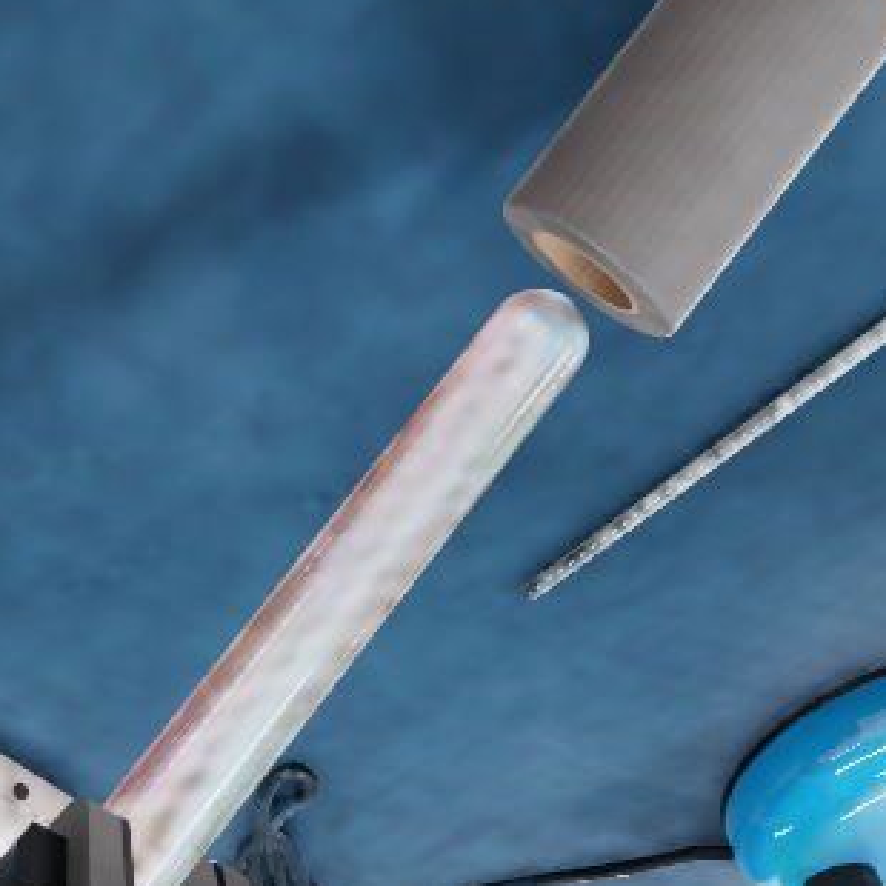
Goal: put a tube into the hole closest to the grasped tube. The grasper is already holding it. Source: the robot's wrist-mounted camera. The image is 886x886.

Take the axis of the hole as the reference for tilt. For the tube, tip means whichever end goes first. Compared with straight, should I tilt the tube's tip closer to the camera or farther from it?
Closer to the camera.
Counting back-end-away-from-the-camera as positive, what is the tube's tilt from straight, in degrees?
-8 degrees
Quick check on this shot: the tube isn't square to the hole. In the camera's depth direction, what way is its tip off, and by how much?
Away from the camera, 8°
